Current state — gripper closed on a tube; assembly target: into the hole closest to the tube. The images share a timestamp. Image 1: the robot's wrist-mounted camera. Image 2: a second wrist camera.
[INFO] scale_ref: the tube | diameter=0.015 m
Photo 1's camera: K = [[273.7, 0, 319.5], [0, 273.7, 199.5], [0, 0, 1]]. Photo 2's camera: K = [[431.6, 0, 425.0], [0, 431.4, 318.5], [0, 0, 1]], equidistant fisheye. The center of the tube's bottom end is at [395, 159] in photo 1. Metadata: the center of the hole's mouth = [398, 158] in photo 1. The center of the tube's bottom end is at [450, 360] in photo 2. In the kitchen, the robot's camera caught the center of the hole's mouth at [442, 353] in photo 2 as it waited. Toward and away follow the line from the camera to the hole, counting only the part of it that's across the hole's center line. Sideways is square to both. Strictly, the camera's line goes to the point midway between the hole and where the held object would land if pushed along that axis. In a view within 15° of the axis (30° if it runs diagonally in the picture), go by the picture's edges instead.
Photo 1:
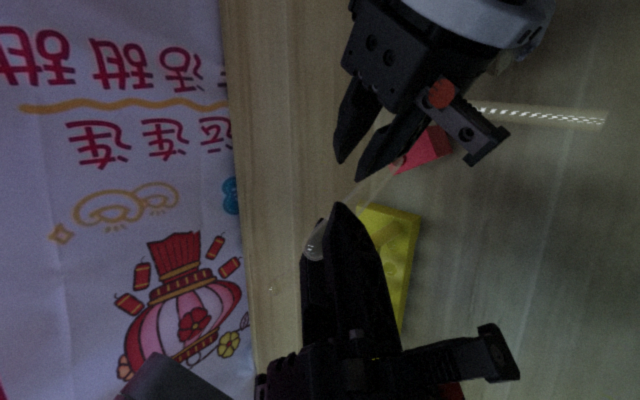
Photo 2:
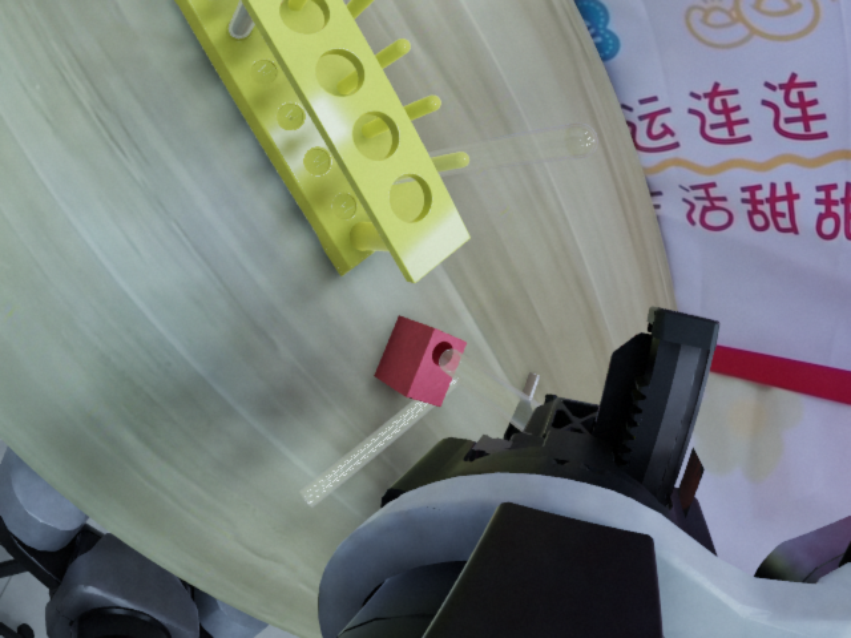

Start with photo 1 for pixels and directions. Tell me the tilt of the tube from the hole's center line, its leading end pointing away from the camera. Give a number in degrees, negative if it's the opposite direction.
7

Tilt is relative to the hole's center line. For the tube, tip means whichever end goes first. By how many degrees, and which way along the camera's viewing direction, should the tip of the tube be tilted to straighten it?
7° toward the camera
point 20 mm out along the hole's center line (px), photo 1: [388, 160]
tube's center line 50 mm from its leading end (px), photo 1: [376, 179]
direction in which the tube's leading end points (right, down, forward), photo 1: [0.49, -0.42, 0.77]
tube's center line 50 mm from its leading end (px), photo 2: [486, 386]
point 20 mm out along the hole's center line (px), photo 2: [462, 362]
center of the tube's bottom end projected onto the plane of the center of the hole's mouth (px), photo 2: [440, 356]
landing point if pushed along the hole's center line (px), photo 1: [400, 158]

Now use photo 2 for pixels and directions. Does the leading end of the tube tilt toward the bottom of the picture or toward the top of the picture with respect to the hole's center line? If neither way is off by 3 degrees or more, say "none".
up

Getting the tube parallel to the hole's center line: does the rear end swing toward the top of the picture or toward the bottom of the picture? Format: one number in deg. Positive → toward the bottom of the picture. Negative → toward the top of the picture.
-5
